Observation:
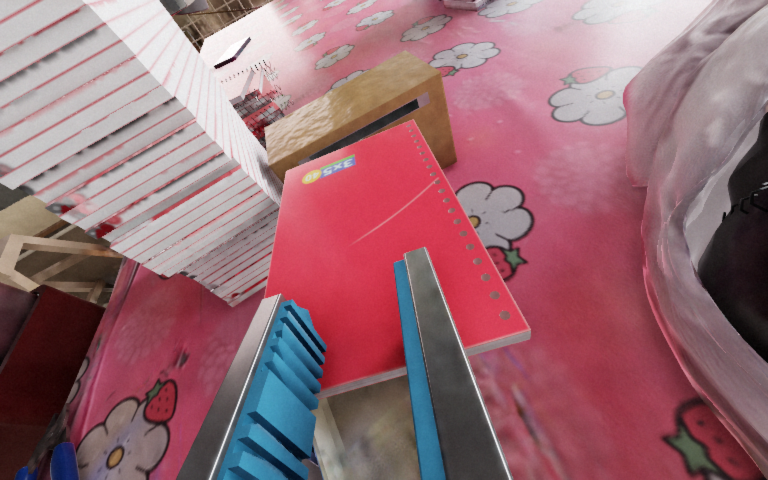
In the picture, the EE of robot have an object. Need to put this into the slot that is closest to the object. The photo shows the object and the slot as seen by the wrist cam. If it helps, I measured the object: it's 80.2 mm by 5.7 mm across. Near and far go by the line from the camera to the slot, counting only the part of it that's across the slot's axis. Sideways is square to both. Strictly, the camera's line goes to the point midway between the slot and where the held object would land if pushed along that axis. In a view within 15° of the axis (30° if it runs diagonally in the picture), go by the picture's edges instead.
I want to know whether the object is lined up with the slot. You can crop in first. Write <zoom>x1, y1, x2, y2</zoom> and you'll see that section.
<zoom>190, 0, 610, 420</zoom>
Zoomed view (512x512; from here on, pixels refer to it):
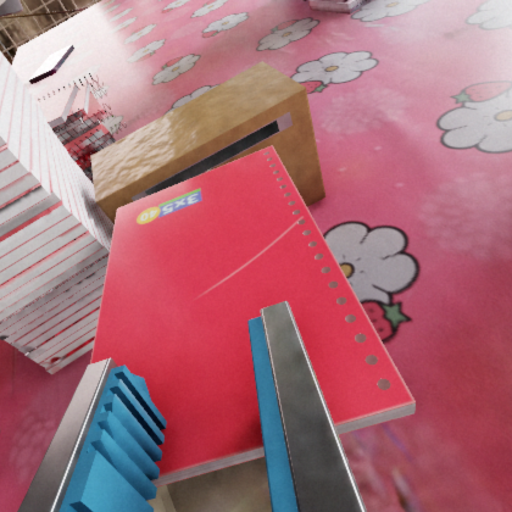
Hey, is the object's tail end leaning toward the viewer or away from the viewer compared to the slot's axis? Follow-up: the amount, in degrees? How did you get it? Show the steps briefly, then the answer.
Leading end at (194, 182)
50 mm back along its center line: (203, 245)
If it were straight, that would be at (226, 242)
The difference has a component of 8.4 px toward the viewer
At about 2.06 px/mm, that's 8.4 / 2.06 = 4.1 mm
Its tail end leans asin(4.1 / 50) = 5° that way, so its leading end points away from the viewer
Answer: 5° toward
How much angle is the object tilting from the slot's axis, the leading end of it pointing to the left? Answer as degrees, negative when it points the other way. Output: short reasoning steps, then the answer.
Leading end at (194, 182)
50 mm back along its center line: (203, 245)
If it were straight, that would be at (226, 242)
The difference has a component of 20.9 px to the left
At about 2.61 px/mm, that's 20.9 / 2.61 = 8.0 mm
Its tail end leans asin(8.0 / 50) = 9° that way, so its leading end points to the right
Answer: -9
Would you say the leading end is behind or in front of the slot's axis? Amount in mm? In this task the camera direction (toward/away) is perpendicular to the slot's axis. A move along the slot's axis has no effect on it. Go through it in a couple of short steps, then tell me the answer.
Leading end at (194, 182), slot at (212, 161)
Gap along the axis ≈ 26.7 mm
Pushed straight in, it lands at (182, 159)
Its miss has a component of 17.4 px toward the viewer
Scale that way ≈ 1.77 px/mm
Offset = 17.4 / 1.77 = 9.8 mm
Answer: 9.8 mm in front
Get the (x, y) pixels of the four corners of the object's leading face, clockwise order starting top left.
(117, 208), (272, 145), (275, 156), (123, 217)
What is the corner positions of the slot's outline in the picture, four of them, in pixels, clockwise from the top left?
(144, 191), (276, 119), (279, 131), (150, 200)
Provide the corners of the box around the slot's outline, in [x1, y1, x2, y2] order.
[144, 119, 279, 200]
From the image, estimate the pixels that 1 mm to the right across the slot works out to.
1.8
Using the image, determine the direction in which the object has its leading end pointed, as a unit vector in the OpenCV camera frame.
[-0.15, -0.70, 0.70]
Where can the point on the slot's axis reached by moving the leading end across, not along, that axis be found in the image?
(227, 183)
